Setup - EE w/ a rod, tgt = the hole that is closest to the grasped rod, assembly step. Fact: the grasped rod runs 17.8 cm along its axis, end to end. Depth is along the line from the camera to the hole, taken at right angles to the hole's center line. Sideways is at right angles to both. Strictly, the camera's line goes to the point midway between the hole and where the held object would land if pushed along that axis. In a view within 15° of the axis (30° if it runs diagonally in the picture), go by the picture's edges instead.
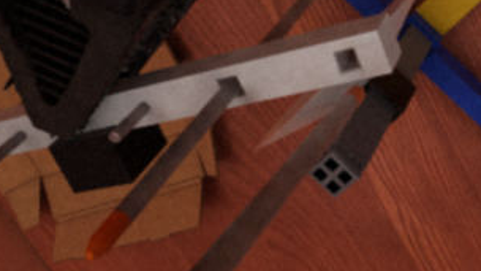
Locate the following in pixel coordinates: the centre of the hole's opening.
[346, 60]
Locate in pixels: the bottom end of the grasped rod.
[359, 90]
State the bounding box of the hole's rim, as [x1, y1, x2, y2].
[333, 48, 360, 72]
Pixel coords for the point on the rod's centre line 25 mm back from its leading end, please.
[339, 114]
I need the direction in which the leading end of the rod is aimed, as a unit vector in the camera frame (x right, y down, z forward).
[0.25, -0.28, 0.93]
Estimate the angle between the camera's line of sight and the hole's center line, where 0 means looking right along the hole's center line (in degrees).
29°
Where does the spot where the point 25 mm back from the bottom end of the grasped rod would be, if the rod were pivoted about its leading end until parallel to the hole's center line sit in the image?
[335, 131]
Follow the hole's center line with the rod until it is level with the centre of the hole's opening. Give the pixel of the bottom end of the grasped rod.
[361, 86]
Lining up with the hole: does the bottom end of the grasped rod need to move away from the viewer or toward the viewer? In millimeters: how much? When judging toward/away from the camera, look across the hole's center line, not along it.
Toward, 4.8 mm
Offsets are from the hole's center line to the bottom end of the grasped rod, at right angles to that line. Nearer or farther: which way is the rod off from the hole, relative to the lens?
Farther
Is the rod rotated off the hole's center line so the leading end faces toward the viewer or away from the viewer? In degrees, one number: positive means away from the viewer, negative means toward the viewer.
12
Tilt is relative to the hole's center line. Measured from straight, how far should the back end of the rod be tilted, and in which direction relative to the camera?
12°, away from the camera
